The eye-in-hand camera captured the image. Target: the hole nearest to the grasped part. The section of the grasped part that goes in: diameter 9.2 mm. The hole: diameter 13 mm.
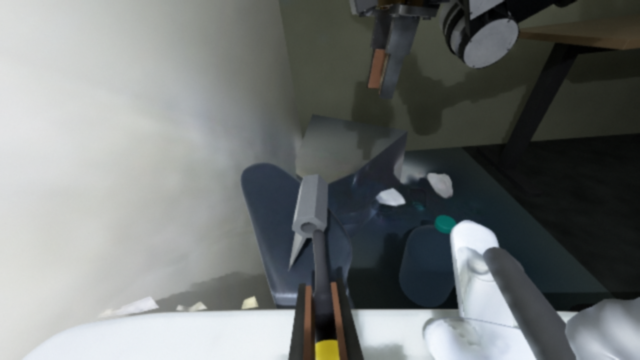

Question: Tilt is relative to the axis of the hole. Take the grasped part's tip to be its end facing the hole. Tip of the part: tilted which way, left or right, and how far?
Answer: 7° to the left

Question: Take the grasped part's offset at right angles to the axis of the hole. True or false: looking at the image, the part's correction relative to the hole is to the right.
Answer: False
